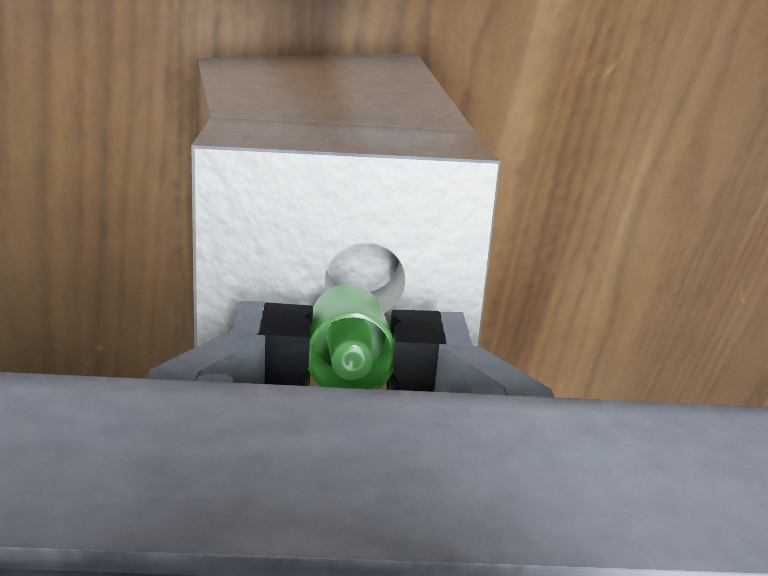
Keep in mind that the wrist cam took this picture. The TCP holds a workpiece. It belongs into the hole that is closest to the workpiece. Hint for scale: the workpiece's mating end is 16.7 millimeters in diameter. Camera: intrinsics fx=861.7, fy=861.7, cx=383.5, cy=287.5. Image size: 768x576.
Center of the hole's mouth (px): (365,281)
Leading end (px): (347,318)
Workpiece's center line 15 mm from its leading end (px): (349,340)
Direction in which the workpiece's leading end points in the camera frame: [-0.08, -0.26, 0.96]
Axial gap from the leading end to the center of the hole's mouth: 10.6 mm
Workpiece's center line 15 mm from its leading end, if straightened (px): (349,348)
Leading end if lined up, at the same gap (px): (367,298)
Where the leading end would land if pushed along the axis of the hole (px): (345,300)

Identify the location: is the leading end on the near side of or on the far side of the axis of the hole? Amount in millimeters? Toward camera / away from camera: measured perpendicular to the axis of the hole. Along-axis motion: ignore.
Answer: 4.2 mm to the far side

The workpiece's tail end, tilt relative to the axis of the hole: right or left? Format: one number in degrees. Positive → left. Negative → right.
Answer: -1.1

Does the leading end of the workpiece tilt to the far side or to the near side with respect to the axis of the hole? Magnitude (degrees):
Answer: 5.8° to the far side

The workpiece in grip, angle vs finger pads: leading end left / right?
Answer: Left
